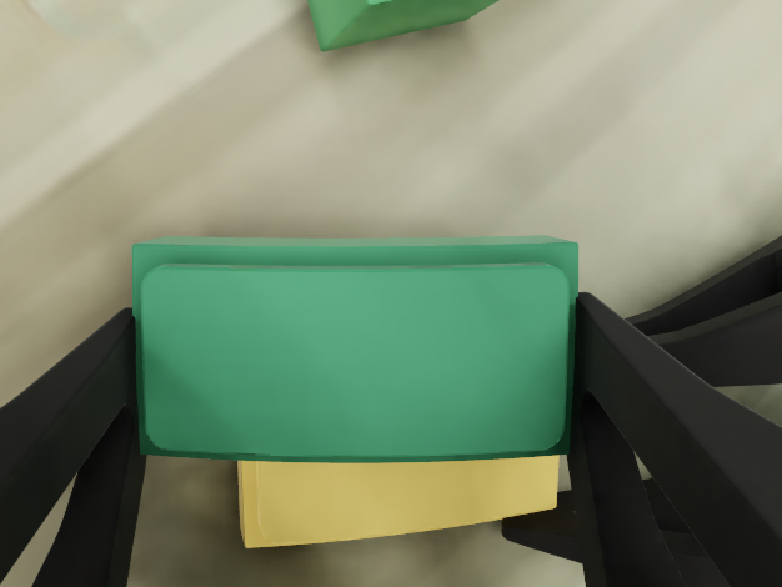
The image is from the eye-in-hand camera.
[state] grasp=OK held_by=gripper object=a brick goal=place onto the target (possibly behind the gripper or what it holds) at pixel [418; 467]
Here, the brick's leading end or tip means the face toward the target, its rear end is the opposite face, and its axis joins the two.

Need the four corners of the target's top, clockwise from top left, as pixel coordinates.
(255, 409), (563, 382), (557, 508), (260, 547)

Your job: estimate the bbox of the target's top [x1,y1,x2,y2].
[255, 382, 563, 547]

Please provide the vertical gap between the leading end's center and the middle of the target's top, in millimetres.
8.4

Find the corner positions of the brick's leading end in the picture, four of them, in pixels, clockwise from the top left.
(163, 235), (547, 234), (542, 418), (166, 419)

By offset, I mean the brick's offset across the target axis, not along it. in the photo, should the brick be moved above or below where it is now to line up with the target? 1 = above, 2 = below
2

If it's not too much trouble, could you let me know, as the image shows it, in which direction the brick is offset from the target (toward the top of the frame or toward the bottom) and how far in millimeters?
Toward the top of the frame, 27.8 mm

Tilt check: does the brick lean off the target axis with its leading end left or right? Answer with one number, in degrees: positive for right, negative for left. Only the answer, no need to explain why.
+13

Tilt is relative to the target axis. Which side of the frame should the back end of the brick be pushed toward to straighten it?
Right

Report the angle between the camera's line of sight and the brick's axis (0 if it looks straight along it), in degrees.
11

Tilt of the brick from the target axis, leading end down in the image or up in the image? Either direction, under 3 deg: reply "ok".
ok

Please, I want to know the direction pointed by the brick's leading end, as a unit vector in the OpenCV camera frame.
[0.04, 0.10, 0.99]

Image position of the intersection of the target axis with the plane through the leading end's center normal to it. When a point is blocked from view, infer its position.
(433, 482)

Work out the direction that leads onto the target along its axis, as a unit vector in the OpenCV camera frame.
[-0.20, 0.11, 0.97]

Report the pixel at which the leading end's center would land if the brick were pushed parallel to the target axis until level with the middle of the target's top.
(344, 325)
